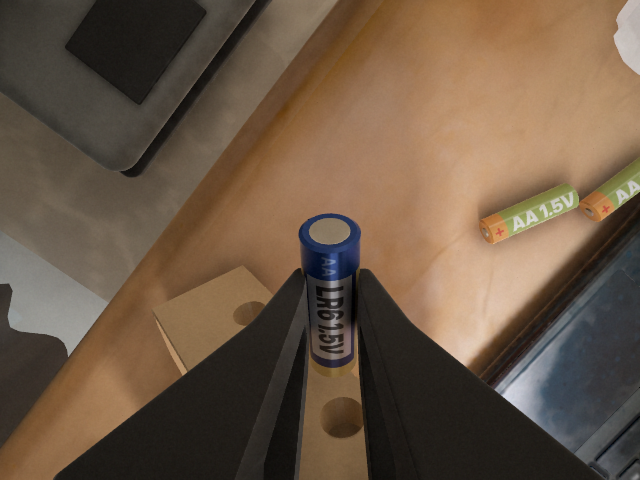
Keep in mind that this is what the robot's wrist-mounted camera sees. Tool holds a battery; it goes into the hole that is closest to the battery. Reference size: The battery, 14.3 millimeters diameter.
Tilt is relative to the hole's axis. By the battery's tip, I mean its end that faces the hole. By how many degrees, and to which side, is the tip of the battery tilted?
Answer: 4° to the left
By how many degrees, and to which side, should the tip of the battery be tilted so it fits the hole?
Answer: 4° to the right
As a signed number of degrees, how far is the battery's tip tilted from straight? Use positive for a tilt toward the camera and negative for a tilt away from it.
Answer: -7°
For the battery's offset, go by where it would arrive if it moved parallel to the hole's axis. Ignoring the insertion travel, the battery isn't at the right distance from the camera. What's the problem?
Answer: It's too far from the camera.
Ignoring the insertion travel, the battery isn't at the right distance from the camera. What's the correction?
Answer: Bring it closer to the camera.
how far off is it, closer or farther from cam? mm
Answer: farther, 2.9 mm
